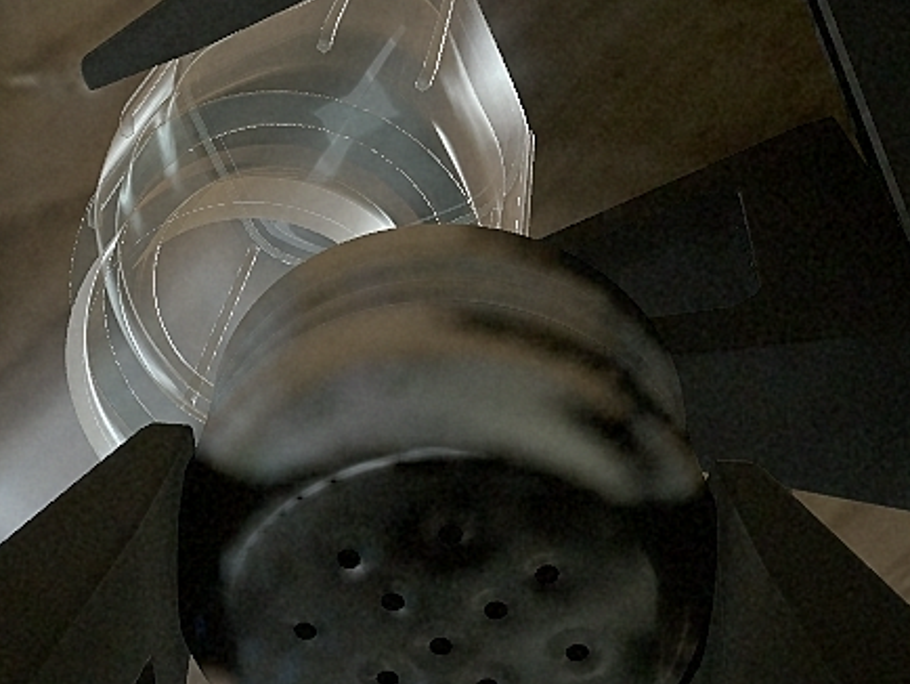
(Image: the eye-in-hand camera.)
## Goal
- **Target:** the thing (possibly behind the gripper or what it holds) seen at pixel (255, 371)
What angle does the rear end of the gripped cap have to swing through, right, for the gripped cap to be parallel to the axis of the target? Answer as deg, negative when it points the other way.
-3
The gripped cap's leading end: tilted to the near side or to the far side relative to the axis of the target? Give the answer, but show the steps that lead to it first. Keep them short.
Leading end at [445, 430]
20 mm back along its center line: [440, 628]
If it were straight, that would be at [438, 573]
The difference has a component of 56.3 px to the far side
At about 15.1 px/mm, that's 56.3 / 15.1 = 3.7 mm
Its rear end leans asin(3.7 / 20) = 11° that way, so its leading end points to the near side
Final answer: Near side
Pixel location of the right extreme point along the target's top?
[446, 411]
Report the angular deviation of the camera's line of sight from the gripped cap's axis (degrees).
36°
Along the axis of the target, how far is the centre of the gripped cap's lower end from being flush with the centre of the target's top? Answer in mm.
9.7 mm
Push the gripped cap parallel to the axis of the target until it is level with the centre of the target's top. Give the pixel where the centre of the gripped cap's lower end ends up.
[447, 377]
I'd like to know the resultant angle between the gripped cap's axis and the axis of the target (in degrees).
11°
